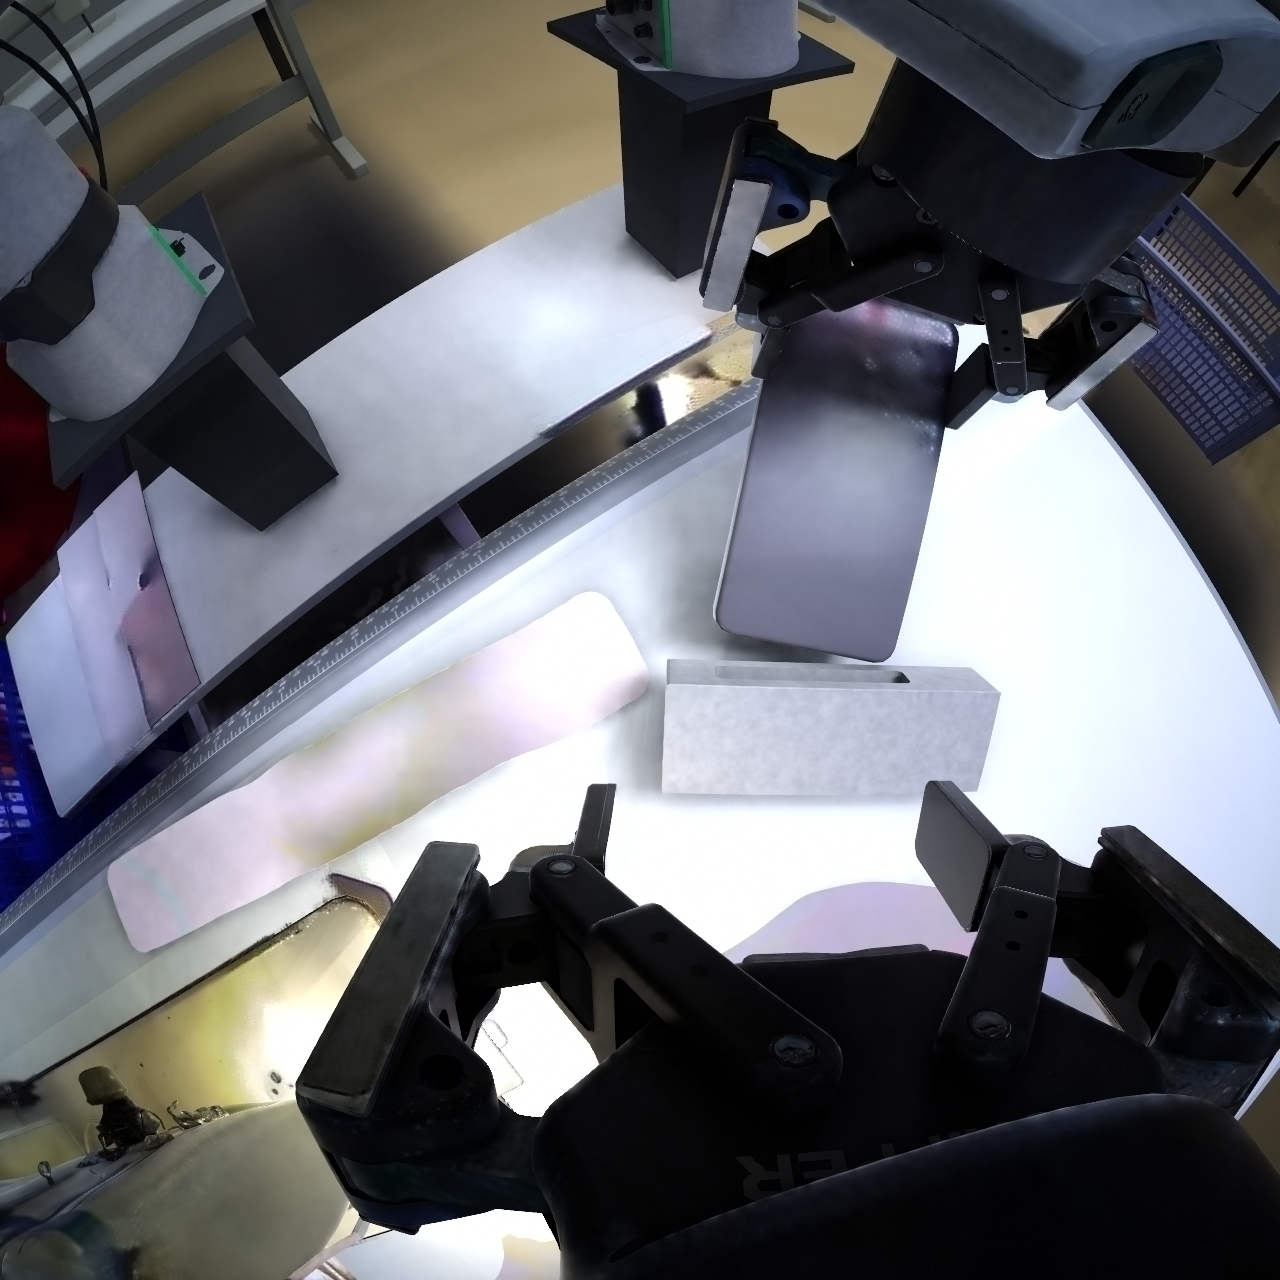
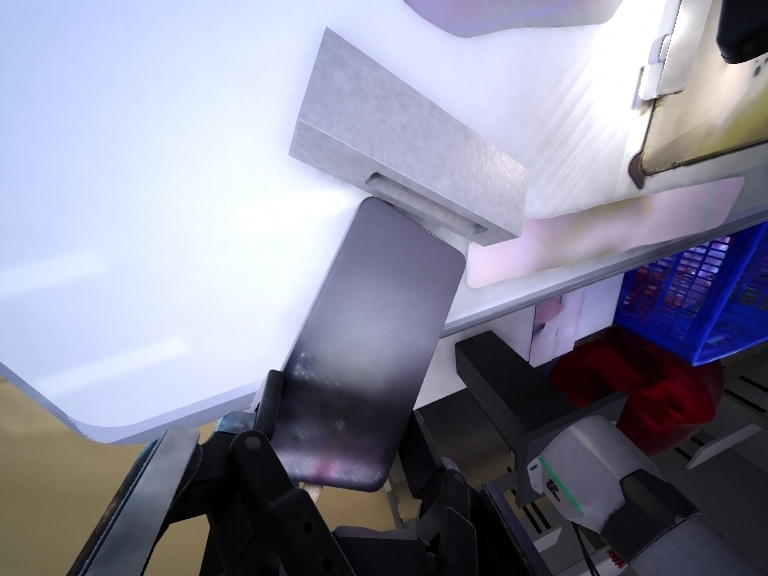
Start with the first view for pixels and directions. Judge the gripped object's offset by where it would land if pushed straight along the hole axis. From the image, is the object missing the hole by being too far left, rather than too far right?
Yes
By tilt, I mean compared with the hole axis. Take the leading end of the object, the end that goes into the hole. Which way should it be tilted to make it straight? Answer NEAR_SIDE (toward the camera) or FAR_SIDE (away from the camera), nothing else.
FAR_SIDE
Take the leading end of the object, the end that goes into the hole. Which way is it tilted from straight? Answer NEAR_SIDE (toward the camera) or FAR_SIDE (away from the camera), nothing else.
NEAR_SIDE
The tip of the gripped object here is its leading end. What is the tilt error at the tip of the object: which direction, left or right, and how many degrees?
Left, 8°
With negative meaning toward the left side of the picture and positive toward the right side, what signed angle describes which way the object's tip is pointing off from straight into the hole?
-8°
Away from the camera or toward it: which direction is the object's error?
Away from the camera.
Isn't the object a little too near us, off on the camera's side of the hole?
No
